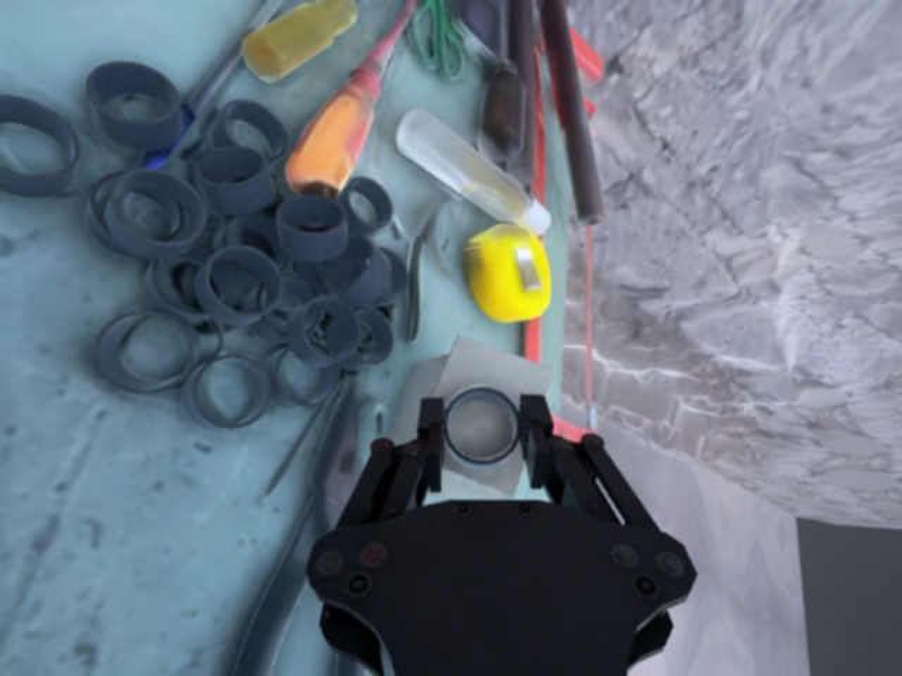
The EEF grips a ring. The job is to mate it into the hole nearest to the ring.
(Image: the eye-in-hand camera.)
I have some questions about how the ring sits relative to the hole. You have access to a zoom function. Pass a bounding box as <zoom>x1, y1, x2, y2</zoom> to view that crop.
<zoom>350, 310, 580, 540</zoom>
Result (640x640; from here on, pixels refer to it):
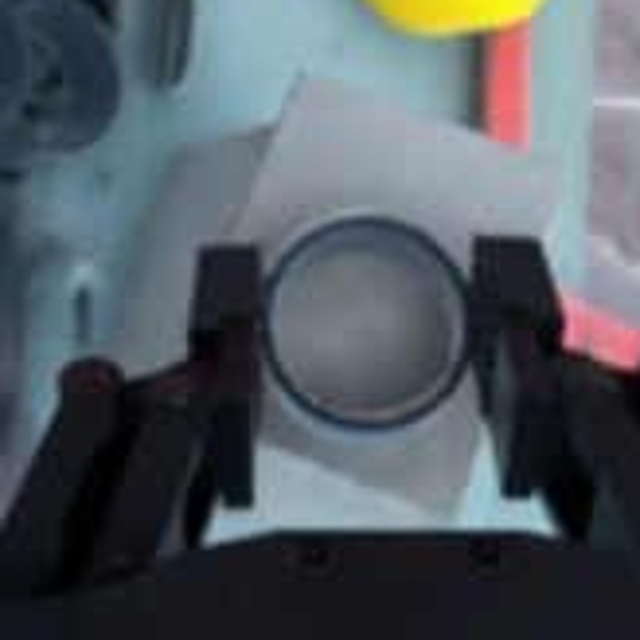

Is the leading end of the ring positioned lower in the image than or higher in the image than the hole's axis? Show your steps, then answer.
Leading end at [362, 341], hole at [363, 307]
Gap along the axis ≈ 12.1 mm
Pushed straight in, it lands at [358, 357]
Its miss has a component of 49.5 px toward the bottom of the picture
Scale that way ≈ 6.42 px/mm
Offset = 49.5 / 6.42 = 7.7 mm
=> lower

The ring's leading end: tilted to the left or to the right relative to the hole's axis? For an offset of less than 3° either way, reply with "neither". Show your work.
Leading end at [362, 341]
10 mm back along its center line: [365, 327]
If it were straight, that would be at [366, 327]
The difference has a component of 0.6 px to the left
At about 7.18 px/mm, that's 0.6 / 7.18 = 0.1 mm
Its tail end leans asin(0.1 / 10) = 1° that way, so its leading end points to the right
=> neither

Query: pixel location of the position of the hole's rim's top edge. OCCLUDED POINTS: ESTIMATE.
[361, 208]

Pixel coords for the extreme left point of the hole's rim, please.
[261, 307]

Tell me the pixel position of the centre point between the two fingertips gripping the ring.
[365, 274]

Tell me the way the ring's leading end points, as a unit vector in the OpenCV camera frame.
[0.02, 0.39, 0.92]

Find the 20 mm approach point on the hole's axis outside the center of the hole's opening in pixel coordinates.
[370, 276]

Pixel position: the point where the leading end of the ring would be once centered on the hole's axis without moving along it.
[367, 289]
